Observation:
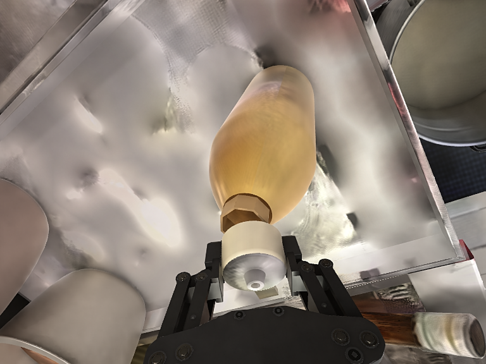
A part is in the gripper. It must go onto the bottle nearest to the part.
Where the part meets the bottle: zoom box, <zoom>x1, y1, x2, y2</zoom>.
<zoom>190, 170, 320, 300</zoom>
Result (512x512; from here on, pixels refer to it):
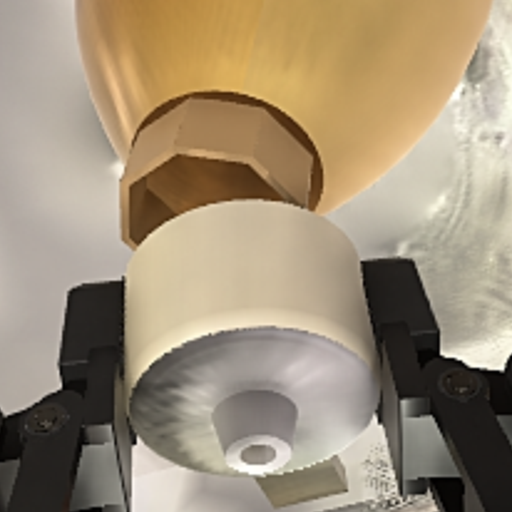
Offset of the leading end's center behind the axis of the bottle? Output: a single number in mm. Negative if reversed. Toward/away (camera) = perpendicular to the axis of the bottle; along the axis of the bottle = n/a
4.0
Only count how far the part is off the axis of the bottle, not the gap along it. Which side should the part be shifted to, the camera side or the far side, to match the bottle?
The camera side, 4.0 mm.
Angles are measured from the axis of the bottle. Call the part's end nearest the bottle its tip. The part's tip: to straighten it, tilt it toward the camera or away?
Away, by 2°.
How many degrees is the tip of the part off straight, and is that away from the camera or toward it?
2°, toward the camera
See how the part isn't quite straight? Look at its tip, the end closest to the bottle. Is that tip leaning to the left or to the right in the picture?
Left
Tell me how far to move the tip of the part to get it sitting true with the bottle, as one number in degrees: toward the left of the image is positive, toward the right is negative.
-13°
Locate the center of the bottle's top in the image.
[210, 224]
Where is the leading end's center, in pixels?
[242, 278]
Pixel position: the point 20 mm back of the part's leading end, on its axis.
[251, 386]
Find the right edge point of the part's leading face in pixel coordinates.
[357, 287]
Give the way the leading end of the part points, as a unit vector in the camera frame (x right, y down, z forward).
[-0.04, -0.60, 0.80]
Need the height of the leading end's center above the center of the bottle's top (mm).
5.8 mm
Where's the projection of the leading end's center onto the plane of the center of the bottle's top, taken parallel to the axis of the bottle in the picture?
[248, 253]
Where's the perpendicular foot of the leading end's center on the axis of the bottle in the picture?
[203, 249]
